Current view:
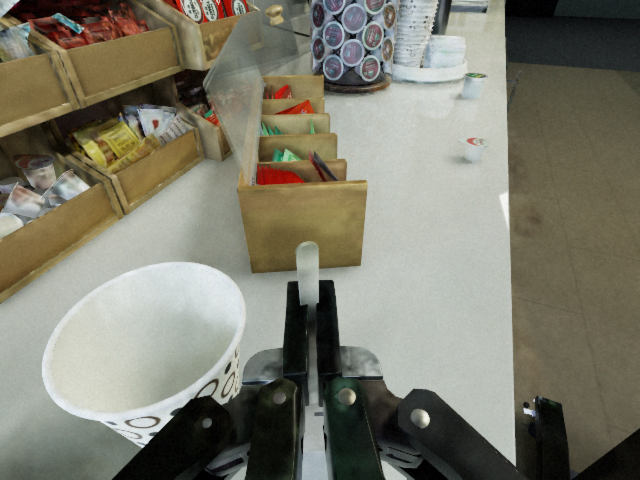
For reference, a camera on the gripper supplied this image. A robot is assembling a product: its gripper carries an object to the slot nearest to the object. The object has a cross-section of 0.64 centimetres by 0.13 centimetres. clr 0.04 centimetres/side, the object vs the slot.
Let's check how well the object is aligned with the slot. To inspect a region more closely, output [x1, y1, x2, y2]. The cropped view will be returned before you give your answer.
[260, 340, 360, 440]
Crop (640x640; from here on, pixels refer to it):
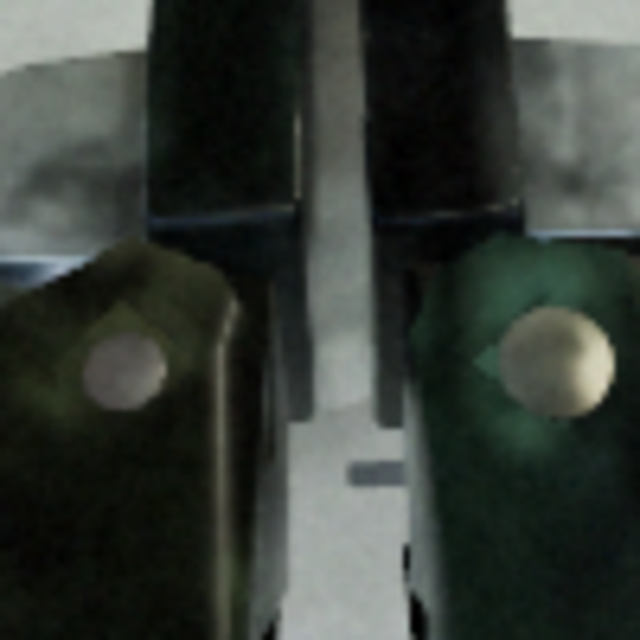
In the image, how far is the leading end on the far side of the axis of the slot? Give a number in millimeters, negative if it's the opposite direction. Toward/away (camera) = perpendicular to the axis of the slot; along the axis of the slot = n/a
6.5
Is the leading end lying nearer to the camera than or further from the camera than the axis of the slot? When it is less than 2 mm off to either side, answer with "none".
further
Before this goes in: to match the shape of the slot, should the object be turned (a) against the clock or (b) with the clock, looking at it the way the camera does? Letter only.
b
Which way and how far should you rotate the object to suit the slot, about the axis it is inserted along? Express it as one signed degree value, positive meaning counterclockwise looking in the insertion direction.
-14.2°
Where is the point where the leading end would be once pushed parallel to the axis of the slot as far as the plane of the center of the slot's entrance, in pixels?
(348, 401)
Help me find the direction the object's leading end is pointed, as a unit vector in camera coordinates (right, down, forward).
[0.00, 0.65, 0.76]
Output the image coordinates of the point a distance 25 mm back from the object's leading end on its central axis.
(343, 302)
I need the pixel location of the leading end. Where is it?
(347, 397)
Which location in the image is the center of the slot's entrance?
(389, 473)
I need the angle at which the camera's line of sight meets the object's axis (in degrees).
16.3
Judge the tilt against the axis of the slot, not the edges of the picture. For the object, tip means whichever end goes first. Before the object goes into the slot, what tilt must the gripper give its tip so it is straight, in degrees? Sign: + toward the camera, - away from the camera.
+10.8°
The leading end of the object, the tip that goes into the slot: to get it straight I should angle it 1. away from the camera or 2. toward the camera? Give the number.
2
